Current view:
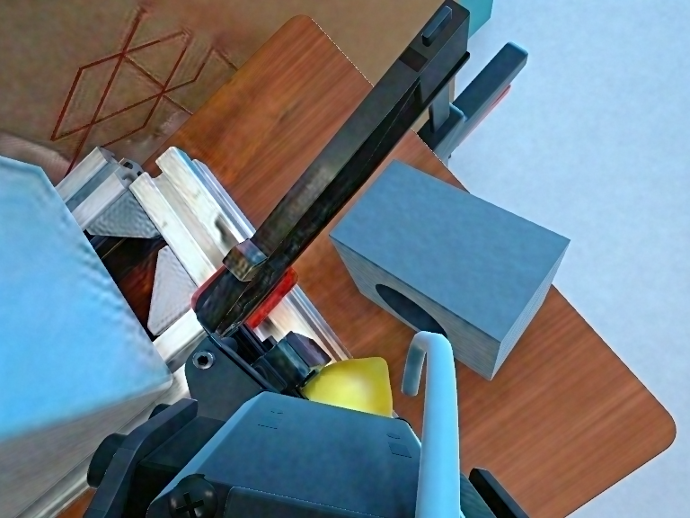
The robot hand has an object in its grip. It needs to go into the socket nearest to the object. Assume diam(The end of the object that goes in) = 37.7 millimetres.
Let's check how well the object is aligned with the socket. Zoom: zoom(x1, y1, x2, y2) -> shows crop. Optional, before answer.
zoom(320, 240, 500, 420)
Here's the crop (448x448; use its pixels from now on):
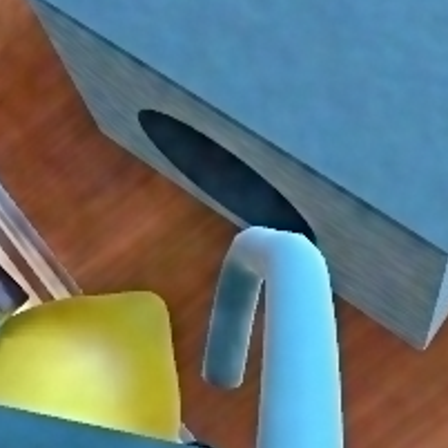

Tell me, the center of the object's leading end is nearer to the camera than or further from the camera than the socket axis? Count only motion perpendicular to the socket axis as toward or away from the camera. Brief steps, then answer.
Leading end at [159, 296], socket at [224, 180]
Gap along the axis ≈ 24.1 mm
Pushed straight in, it lands at [241, 186]
Its miss has a component of 6.0 px nearer to the camera
Scale that way ≈ 1.24 px/mm
Offset = 6.0 / 1.24 = 4.8 mm
Answer: nearer

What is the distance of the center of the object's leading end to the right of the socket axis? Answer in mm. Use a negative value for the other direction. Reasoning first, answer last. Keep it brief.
Leading end at [159, 296], socket at [224, 180]
Gap along the axis ≈ 24.1 mm
Pushed straight in, it lands at [241, 186]
Its miss has a component of 17.5 px to the right
Scale that way ≈ 5.74 px/mm
Offset = 17.5 / 5.74 = 3.0 mm
Answer: 3.0

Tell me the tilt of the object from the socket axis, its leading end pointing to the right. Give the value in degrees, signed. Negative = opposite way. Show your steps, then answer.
Leading end at [159, 296]
20 mm back along its center line: [85, 392]
If it were straight, that would be at [86, 393]
The difference has a component of 1.6 px to the left
At about 6.18 px/mm, that's 1.6 / 6.18 = 0.3 mm
Its tail end leans asin(0.3 / 20) = 1° that way, so its leading end points to the right
Answer: 1

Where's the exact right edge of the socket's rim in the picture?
[315, 249]

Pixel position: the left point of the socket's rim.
[137, 114]

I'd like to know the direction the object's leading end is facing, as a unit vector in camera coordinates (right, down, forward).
[0.64, -0.74, 0.22]

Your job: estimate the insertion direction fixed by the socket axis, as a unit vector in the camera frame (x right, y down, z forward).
[0.63, -0.75, 0.22]
